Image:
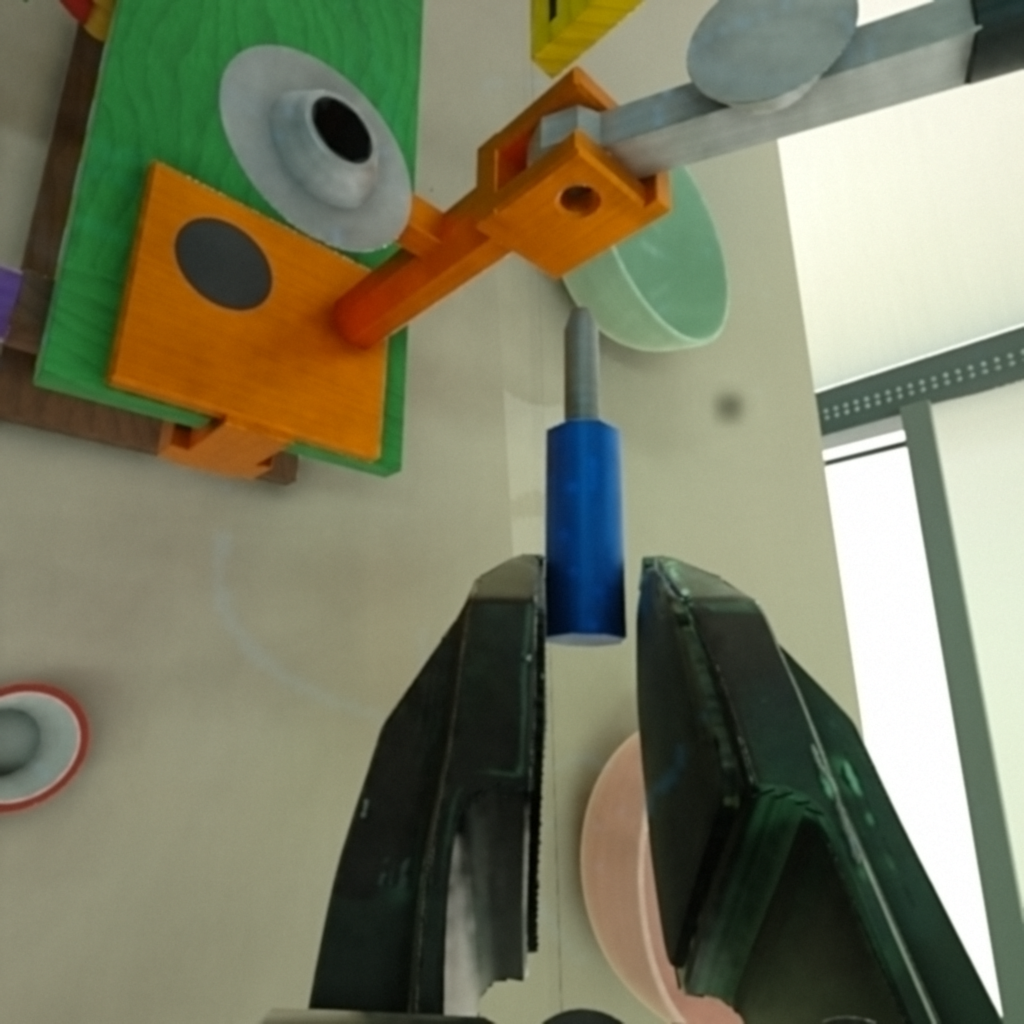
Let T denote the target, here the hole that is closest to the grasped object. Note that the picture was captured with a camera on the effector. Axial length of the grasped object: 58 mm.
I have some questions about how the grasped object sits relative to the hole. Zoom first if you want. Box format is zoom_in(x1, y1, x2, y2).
zoom_in(310, 110, 710, 510)
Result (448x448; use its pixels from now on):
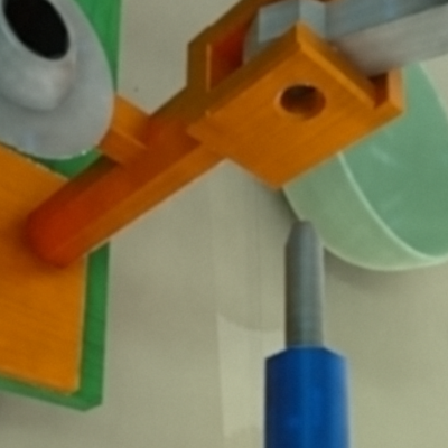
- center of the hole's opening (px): (300, 102)
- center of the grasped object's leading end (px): (303, 225)
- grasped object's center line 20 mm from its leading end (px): (304, 338)
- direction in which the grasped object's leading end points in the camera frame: [0.02, -0.94, 0.33]
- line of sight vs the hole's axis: 49.8 deg
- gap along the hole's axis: 18.8 mm
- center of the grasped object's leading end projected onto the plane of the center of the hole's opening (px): (301, 125)
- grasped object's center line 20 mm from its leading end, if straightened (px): (305, 342)
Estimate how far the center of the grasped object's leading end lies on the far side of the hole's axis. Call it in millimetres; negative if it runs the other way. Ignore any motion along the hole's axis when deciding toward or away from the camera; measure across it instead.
5.3
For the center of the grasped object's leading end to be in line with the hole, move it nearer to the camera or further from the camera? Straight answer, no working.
nearer
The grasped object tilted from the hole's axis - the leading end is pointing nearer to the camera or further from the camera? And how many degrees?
4.0 deg further
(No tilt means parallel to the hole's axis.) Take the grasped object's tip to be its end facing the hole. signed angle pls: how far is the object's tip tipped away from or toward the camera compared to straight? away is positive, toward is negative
+4.0°
